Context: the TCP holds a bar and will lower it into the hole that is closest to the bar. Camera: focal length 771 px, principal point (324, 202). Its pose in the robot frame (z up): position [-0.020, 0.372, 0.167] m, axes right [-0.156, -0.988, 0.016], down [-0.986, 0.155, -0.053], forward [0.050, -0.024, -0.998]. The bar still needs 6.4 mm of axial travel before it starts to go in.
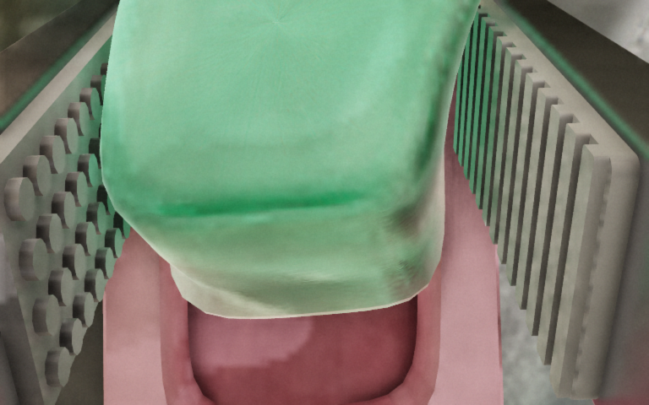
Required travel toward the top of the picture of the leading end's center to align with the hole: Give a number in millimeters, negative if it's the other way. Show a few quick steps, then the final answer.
Leading end at (308, 160), hole at (302, 280)
Gap along the axis ≈ 6.4 mm
Pushed straight in, it lands at (308, 164)
Its miss has a component of 115.7 px toward the top of the picture
Scale that way ≈ 6.38 px/mm
Offset = 115.7 / 6.38 = 18.1 mm
Final answer: -18.1
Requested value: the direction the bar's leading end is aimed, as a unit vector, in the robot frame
[-0.22, 0.02, -0.98]
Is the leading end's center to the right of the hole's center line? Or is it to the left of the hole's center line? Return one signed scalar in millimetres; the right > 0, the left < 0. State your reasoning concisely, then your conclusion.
Leading end at (308, 160), hole at (302, 280)
Gap along the axis ≈ 6.4 mm
Pushed straight in, it lands at (308, 164)
Its miss has a component of 6.0 px to the right
Scale that way ≈ 6.39 px/mm
Offset = 6.0 / 6.39 = 0.9 mm
Final answer: 0.9
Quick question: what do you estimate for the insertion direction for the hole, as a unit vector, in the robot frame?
[0.00, 0.00, -1.00]
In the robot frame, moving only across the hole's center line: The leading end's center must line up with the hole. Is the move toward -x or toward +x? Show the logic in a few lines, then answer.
Move to the right ≈ -0.9 mm, along [-0.16, -0.99, 0.00]
Move toward the bottom of the picture ≈ 18.1 mm, along [-0.99, 0.16, 0.00]
x: -0.9 × -0.16 + 18.1 × -0.99 = -17.8 mm
Final answer: -x
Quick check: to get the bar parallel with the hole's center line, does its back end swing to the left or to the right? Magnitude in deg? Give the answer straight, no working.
Right, 1 degree
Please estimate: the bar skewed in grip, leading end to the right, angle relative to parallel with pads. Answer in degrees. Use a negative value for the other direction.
0
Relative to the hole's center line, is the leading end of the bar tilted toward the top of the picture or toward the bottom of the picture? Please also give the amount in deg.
Down, 13 degrees
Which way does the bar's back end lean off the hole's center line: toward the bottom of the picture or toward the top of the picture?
Up
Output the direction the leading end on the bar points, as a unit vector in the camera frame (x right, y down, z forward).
[-0.01, 0.27, 0.96]
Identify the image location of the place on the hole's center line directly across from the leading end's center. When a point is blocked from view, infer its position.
(301, 282)
